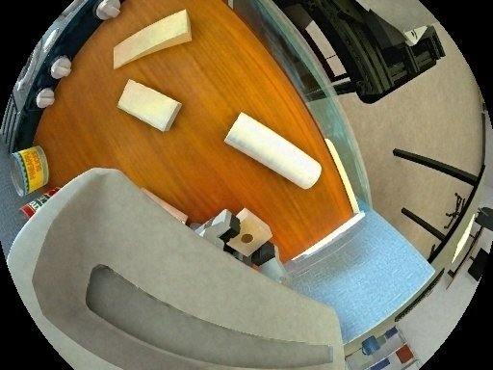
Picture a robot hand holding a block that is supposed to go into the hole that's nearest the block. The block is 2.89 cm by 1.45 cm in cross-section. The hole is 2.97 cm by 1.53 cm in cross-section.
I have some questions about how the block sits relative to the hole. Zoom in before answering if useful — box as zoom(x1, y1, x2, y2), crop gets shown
zoom(180, 200, 280, 300)
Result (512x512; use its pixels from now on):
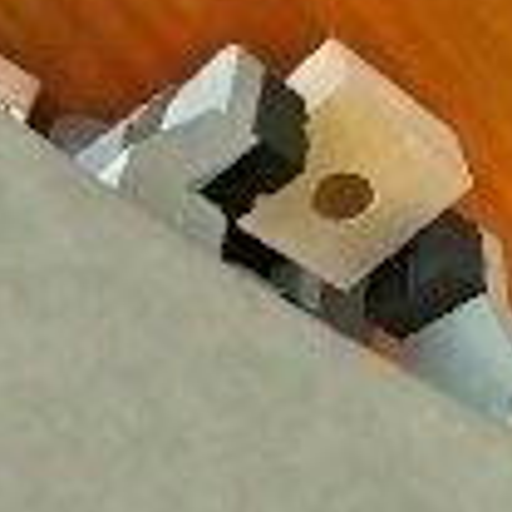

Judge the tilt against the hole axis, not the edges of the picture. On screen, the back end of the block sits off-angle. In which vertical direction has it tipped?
Up

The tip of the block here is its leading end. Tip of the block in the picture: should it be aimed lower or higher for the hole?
higher

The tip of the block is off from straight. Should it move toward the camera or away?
away

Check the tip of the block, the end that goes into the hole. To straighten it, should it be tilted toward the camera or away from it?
Away from it

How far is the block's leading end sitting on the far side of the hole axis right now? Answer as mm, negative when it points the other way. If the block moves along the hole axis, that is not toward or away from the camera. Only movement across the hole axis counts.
-2

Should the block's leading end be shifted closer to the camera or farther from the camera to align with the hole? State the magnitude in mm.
Farther, 2 mm

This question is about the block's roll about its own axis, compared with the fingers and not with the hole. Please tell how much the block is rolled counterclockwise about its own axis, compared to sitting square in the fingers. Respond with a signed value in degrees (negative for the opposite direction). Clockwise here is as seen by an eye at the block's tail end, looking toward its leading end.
+1

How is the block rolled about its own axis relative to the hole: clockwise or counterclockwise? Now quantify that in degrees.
Counterclockwise, 1 degree

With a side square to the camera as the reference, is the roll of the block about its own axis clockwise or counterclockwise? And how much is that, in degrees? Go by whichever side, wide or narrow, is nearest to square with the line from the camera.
Counterclockwise, 30 degrees

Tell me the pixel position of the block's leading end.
(277, 224)

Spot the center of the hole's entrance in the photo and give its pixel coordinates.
(261, 234)

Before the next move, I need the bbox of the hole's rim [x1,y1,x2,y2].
[180, 154, 332, 311]

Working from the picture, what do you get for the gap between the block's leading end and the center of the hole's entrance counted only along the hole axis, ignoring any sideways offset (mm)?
7 mm

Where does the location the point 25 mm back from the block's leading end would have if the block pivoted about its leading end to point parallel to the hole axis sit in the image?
(383, 170)

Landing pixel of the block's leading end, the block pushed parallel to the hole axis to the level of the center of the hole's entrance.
(252, 237)
